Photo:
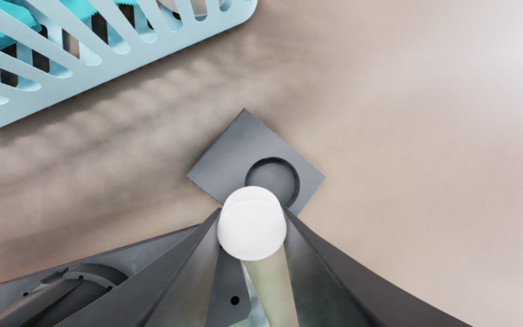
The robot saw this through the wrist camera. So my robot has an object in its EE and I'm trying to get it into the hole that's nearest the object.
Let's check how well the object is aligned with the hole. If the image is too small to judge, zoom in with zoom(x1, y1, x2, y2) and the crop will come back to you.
zoom(100, 80, 300, 280)
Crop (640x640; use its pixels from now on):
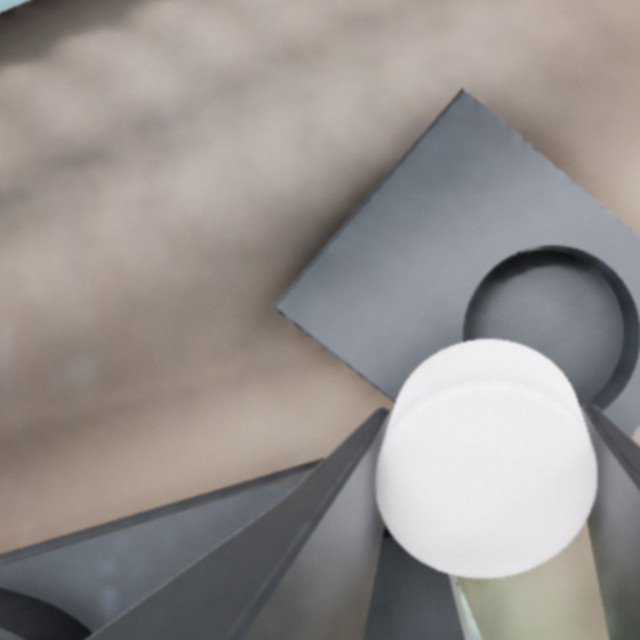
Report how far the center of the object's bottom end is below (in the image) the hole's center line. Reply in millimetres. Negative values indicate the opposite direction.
18
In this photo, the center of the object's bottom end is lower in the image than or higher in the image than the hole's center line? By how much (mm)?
lower, 18 mm
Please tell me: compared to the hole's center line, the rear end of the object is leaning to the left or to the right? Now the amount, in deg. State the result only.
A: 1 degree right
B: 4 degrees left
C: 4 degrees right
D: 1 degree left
B
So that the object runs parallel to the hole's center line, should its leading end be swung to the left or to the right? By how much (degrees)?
left, 4 degrees
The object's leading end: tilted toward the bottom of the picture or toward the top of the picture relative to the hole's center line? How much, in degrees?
up, 16 degrees
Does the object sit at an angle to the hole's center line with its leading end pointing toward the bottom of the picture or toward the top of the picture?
up
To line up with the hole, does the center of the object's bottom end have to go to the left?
no
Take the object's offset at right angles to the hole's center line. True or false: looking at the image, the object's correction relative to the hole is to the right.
True
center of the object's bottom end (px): (487, 426)
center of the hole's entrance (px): (553, 335)
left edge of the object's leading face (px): (392, 426)
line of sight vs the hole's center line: 12 degrees
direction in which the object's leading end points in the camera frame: [-0.06, -0.22, 0.97]
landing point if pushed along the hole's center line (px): (485, 417)
